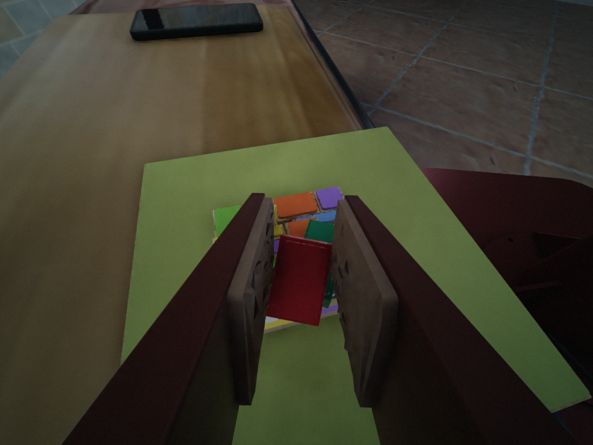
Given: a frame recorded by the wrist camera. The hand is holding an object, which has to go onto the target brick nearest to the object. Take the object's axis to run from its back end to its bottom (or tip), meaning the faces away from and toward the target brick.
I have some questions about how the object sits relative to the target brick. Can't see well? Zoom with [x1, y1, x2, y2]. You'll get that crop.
[140, 190, 370, 420]
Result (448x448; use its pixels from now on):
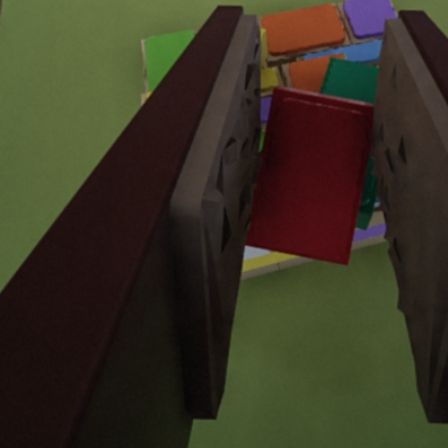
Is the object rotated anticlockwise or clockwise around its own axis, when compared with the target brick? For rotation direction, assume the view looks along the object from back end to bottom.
anticlockwise
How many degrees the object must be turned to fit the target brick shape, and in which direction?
5° clockwise
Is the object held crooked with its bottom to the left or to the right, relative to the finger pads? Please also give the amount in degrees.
1° right
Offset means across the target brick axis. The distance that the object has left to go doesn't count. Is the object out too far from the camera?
No
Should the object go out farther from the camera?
Yes
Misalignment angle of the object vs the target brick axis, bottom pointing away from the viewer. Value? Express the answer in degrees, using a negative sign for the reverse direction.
34
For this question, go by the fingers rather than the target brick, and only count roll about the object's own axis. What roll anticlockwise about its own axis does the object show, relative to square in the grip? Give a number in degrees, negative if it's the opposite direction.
-9
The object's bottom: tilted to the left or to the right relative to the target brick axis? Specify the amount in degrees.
4° left
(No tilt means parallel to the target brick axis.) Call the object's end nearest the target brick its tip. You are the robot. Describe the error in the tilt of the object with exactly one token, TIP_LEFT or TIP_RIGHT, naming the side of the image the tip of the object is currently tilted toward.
TIP_LEFT
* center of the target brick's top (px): [350, 123]
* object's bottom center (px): [310, 164]
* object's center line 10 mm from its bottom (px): [310, 177]
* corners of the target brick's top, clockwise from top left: [334, 55], [397, 70], [369, 204], [294, 184]
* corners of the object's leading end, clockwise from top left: [277, 85], [369, 103], [343, 243], [250, 225]
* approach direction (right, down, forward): [-0.01, 0.57, 0.82]
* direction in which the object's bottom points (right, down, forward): [0.00, 0.01, 1.00]
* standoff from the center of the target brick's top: 9 mm
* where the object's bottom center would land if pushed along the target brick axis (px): [309, 182]
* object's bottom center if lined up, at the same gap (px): [354, 101]
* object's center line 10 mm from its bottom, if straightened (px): [311, 137]
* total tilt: 34°
